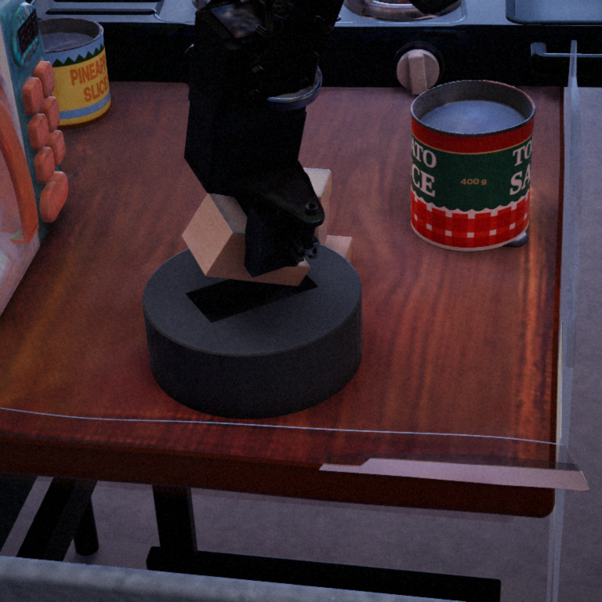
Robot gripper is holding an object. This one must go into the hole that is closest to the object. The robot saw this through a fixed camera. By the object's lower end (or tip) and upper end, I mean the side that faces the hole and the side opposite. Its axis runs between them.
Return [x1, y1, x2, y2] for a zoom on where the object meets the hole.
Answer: [80, 100, 370, 390]
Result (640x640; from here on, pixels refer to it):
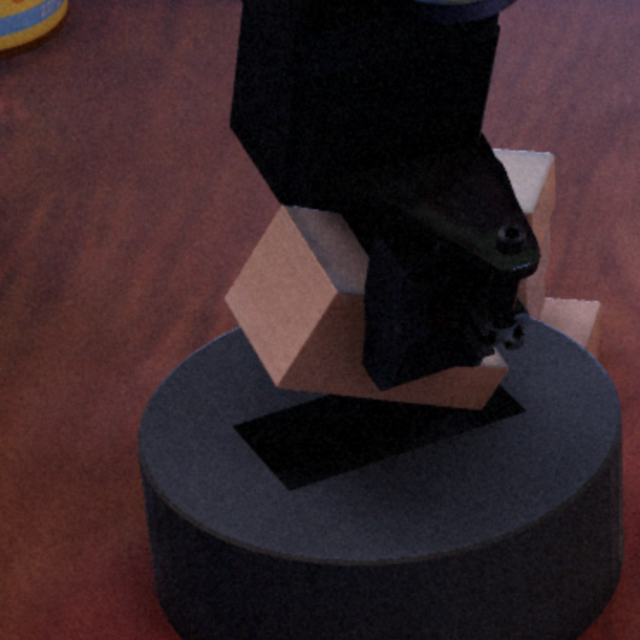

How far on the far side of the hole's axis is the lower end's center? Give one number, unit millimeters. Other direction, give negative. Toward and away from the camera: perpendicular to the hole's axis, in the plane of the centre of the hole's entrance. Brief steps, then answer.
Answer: Lower end at (354, 356), hole at (379, 418)
Gap along the axis ≈ 18.8 mm
Pushed straight in, it lands at (359, 425)
Its miss has a component of 5.2 px nearer to the camera
Scale that way ≈ 2.41 px/mm
Offset = 5.2 / 2.41 = 2.2 mm
=> -2.2

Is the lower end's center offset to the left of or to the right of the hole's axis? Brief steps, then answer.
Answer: Lower end at (354, 356), hole at (379, 418)
Gap along the axis ≈ 18.8 mm
Pushed straight in, it lands at (359, 425)
Its miss has a component of 20.9 px to the left
Scale that way ≈ 4.35 px/mm
Offset = 20.9 / 4.35 = 4.8 mm
=> Left

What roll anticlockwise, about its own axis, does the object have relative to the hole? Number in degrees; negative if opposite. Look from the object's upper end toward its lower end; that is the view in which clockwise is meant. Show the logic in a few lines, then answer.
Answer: Across its lower end, its midline runs from (327, 312) to (381, 401)
Matched to the hole, that would run from (328, 313) to (380, 400)
So it's rolled about 2° anticlockwise
=> 2

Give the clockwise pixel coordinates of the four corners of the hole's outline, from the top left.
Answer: (232, 426), (464, 350), (527, 411), (289, 491)

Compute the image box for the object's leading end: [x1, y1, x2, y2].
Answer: [222, 299, 481, 411]

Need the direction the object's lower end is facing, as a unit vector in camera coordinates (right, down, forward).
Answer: [-0.50, 0.72, 0.48]

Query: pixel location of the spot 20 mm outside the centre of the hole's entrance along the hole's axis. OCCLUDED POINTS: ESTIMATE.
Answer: (374, 345)

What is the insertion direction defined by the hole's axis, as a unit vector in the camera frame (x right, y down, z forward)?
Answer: [0.04, 0.83, 0.56]
